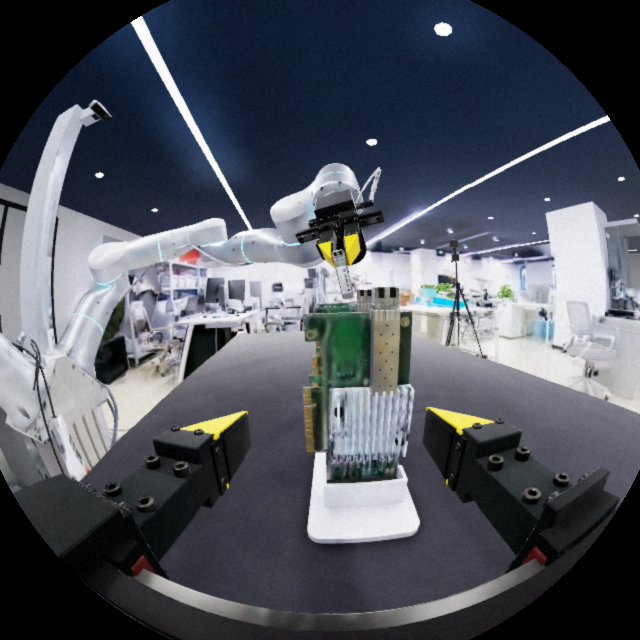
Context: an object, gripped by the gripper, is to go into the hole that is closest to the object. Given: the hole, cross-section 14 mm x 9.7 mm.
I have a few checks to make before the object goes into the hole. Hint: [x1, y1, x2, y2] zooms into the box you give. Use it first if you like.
[280, 230, 380, 330]
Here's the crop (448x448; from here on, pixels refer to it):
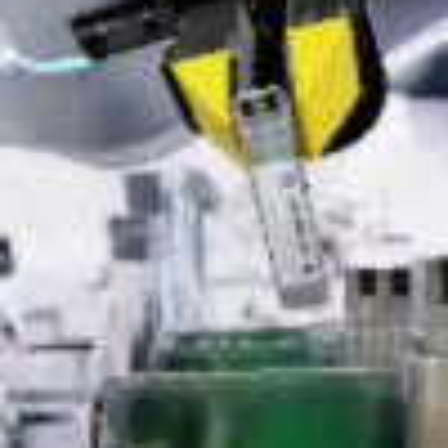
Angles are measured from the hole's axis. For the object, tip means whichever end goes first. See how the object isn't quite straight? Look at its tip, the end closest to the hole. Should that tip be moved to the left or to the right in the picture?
Left
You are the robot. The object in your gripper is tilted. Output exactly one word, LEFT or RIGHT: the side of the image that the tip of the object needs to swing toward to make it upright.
LEFT
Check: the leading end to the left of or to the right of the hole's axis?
left
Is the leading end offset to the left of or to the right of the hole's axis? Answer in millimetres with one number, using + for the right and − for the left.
-7.6
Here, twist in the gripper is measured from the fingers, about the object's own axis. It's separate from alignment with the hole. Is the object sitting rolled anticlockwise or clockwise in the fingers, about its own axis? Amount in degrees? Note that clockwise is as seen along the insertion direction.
Unclear from this view: probably between 16.0° clockwise and 24.0° anticlockwise. I'd look again from closer, or from another side.
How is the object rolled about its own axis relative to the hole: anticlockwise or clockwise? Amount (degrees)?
Hard to tell from this view: probably between 23.0° clockwise and 17.0° anticlockwise. A closer look or another angle would help.
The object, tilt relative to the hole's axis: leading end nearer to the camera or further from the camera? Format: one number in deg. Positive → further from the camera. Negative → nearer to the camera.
3.9
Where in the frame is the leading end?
(308, 305)
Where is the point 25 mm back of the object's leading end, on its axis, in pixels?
(286, 212)
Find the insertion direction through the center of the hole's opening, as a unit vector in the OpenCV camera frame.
[0.03, 0.99, 0.10]
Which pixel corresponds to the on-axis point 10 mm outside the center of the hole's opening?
(336, 281)
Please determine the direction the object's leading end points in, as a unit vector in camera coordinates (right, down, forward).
[0.23, 0.96, 0.14]
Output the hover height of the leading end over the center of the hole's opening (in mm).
3.7 mm
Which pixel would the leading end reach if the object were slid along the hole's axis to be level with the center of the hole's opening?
(309, 320)
